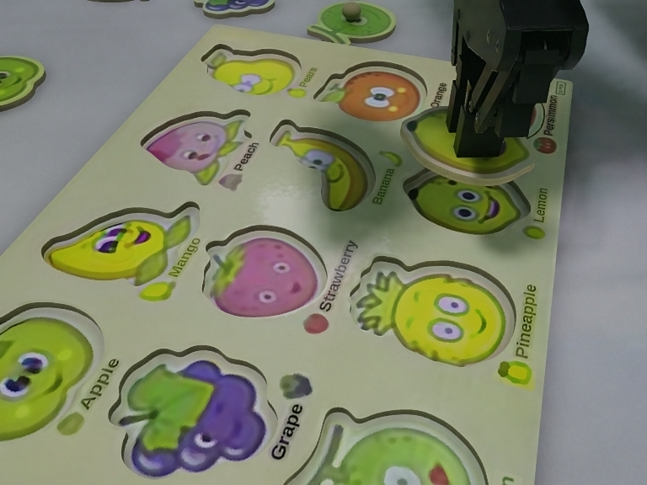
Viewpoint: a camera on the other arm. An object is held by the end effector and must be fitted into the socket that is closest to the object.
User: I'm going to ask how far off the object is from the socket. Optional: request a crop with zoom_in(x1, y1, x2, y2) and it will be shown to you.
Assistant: zoom_in(330, 50, 570, 290)
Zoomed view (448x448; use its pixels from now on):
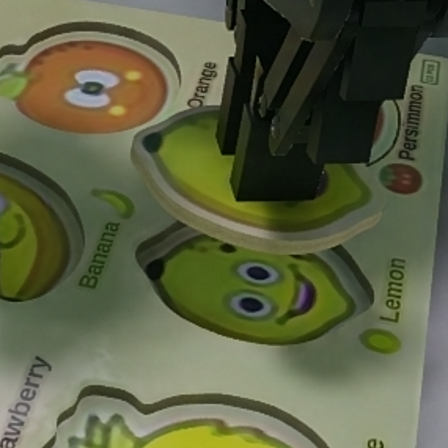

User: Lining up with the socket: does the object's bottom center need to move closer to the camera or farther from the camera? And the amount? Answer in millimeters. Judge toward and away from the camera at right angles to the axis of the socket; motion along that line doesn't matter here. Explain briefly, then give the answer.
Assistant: Bottom at (254, 181), socket at (253, 271)
Gap along the axis ≈ 30.6 mm
Pushed straight in, it lands at (234, 280)
Its miss has a component of 12.3 px closer to the camera
Scale that way ≈ 2.67 px/mm
Offset = 12.3 / 2.67 = 4.6 mm
Answer: 4.6 mm farther

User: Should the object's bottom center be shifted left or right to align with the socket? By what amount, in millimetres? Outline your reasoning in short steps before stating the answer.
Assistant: Bottom at (254, 181), socket at (253, 271)
Gap along the axis ≈ 30.6 mm
Pushed straight in, it lands at (234, 280)
Its miss has a component of 16.7 px left
Scale that way ≈ 4.11 px/mm
Offset = 16.7 / 4.11 = 4.1 mm
Answer: 4.1 mm right

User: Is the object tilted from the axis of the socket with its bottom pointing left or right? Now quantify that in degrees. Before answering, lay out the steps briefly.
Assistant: Bottom at (254, 181)
10 mm back along its center line: (265, 145)
If it were straight, that would be at (261, 145)
The difference has a component of 4.0 px right
At about 4.6 px/mm, that's 4.0 / 4.6 = 0.9 mm
Its top leans asin(0.9 / 10) = 5° that way, so its bottom points left
Answer: 5° left
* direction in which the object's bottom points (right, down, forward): [-0.08, 0.68, 0.73]
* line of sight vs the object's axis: 54°
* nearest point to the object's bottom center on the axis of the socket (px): (275, 172)
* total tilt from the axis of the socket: 5°
